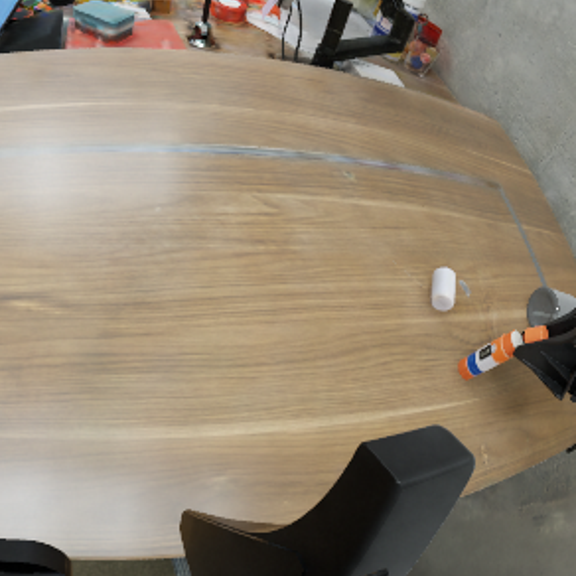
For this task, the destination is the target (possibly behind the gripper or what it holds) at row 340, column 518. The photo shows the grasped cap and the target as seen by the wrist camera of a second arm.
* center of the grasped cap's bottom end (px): (528, 341)
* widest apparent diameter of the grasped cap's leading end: 26 px
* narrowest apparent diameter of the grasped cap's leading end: 7 px
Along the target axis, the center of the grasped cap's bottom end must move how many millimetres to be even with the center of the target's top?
Can't tell exactly from this far: about 0 to 51 mm. A closer look would settle it.
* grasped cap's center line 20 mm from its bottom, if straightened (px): (540, 333)
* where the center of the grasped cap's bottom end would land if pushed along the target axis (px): (520, 345)
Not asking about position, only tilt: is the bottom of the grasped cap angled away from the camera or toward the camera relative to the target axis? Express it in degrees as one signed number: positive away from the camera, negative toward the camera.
-9
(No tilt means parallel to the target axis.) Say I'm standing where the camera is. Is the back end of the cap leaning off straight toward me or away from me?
Away
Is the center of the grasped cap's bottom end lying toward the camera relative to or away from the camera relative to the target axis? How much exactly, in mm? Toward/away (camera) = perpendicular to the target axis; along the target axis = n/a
Can't tell exactly from this view: somewhere between 11.0 mm toward and 9.0 mm away. I'd look again from closer, or from another side.
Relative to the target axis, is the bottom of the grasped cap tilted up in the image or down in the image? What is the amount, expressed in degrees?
up, 17°
